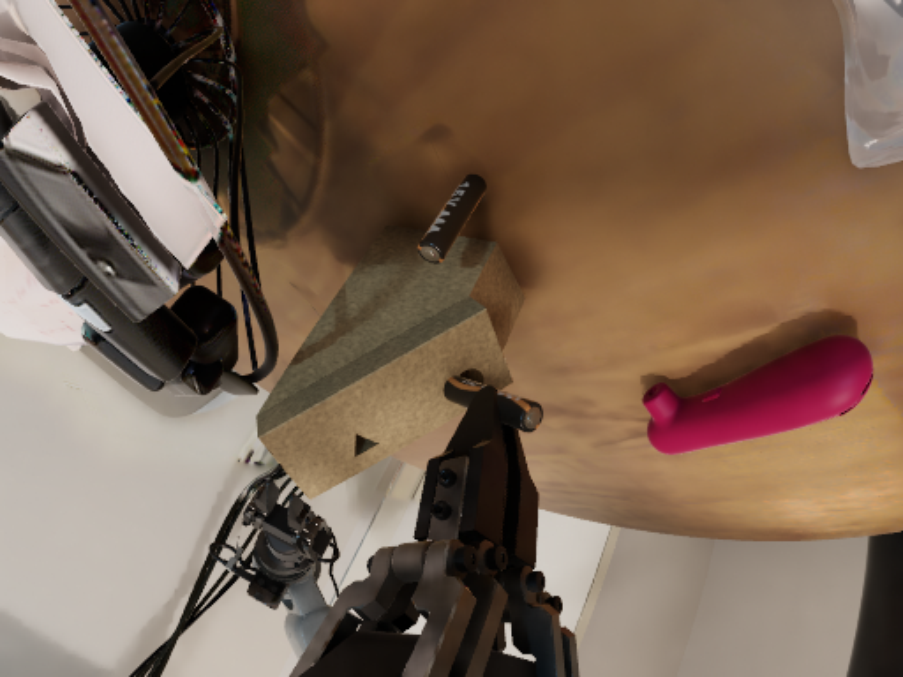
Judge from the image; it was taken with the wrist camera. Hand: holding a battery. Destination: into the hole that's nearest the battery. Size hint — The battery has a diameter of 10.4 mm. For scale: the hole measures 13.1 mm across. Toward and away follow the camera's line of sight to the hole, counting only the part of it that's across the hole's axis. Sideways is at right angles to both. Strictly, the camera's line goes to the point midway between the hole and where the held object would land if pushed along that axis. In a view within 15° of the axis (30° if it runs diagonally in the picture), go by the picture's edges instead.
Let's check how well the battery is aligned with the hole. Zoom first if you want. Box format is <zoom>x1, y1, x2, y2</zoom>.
<zoom>330, 330, 510, 510</zoom>
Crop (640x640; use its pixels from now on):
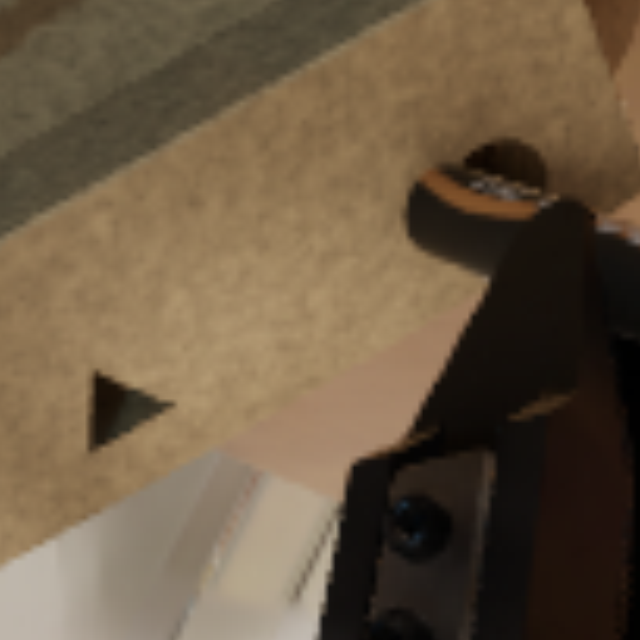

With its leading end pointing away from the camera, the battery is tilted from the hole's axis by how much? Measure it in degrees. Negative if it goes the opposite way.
1

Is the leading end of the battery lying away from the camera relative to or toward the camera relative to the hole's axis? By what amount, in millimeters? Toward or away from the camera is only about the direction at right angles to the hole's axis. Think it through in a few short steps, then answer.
Leading end at (438, 208), hole at (496, 191)
Gap along the axis ≈ 2.9 mm
Pushed straight in, it lands at (428, 195)
Its miss has a component of 42.2 px toward the camera
Scale that way ≈ 7.11 px/mm
Offset = 42.2 / 7.11 = 5.9 mm
Answer: 5.9 mm toward

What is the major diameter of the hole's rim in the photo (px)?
116

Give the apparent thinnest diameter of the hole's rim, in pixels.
91

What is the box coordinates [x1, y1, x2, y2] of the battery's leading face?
[399, 162, 476, 253]

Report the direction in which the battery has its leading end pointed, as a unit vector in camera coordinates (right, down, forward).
[-0.58, -0.14, 0.80]

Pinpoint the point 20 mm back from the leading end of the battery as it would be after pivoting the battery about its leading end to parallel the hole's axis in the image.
(517, 299)

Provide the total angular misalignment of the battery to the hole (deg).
18
